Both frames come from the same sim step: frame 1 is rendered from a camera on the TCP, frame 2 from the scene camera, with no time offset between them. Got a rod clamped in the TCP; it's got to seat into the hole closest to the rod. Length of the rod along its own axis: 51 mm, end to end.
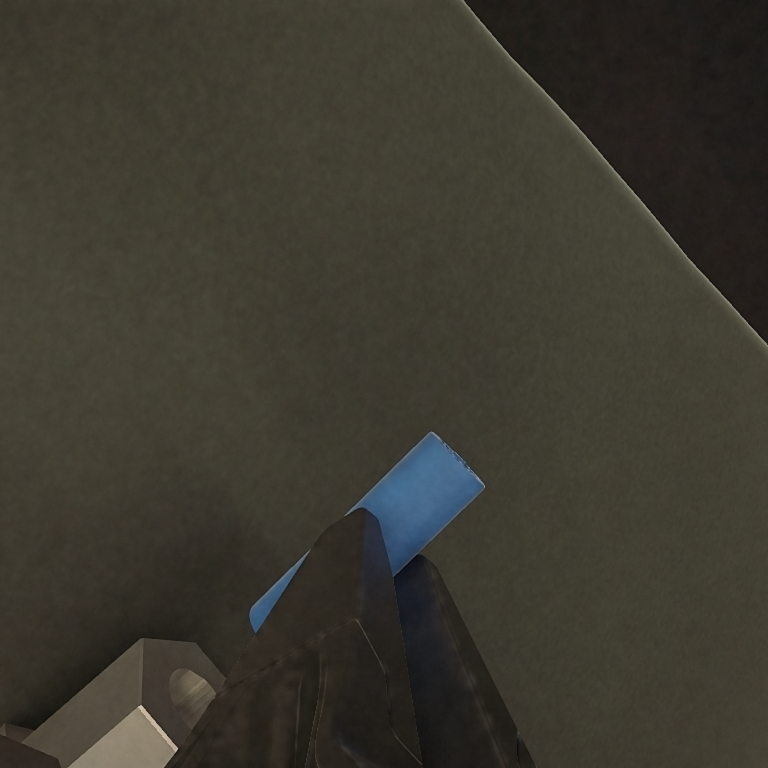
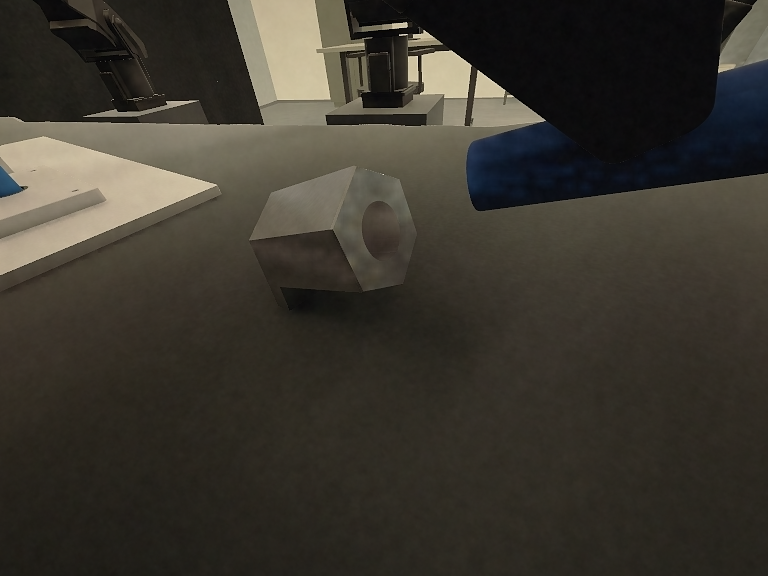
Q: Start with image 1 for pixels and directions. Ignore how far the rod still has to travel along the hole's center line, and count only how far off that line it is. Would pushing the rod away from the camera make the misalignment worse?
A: No

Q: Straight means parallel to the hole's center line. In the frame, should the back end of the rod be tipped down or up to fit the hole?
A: down

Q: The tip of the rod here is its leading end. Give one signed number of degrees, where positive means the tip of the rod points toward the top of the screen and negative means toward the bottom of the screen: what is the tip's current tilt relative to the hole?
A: -3.6
